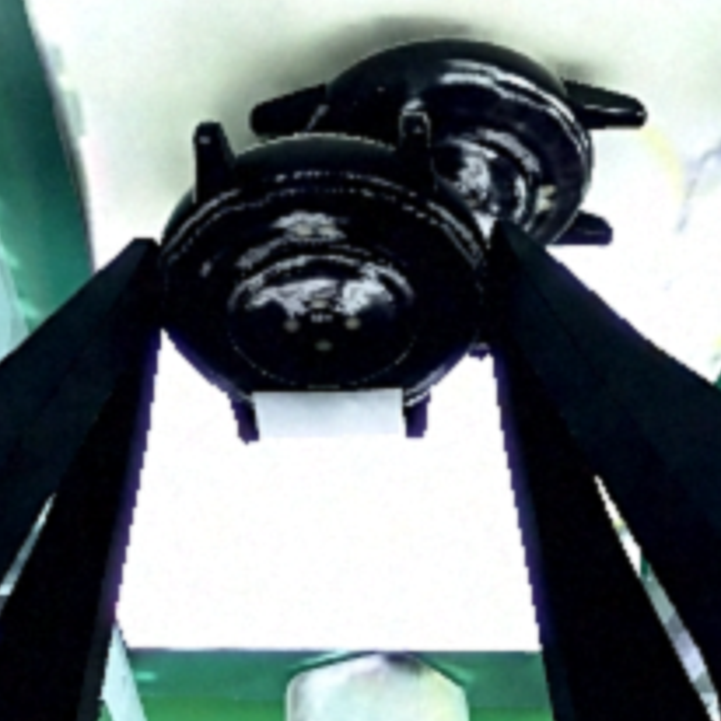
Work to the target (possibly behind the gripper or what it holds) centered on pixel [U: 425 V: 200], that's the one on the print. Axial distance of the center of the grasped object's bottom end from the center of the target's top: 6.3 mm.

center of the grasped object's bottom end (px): (322,257)
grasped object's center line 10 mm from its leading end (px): (322,312)
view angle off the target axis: 47°
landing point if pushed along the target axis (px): (322,223)
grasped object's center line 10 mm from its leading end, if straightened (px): (323,318)
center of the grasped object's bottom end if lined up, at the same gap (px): (431,234)
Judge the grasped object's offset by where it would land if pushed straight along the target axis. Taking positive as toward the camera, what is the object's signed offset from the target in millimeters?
-3.4 mm
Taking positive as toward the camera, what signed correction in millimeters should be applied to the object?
+3.4 mm
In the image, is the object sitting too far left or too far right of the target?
Left
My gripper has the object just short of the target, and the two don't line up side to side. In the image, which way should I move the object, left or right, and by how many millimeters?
Right, 15.2 mm
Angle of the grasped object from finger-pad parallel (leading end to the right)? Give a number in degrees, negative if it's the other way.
0
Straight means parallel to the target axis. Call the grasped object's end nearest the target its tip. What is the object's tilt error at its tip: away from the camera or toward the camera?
The tip is off by 7° away from the camera.
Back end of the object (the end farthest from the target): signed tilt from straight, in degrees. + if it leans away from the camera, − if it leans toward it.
-7°
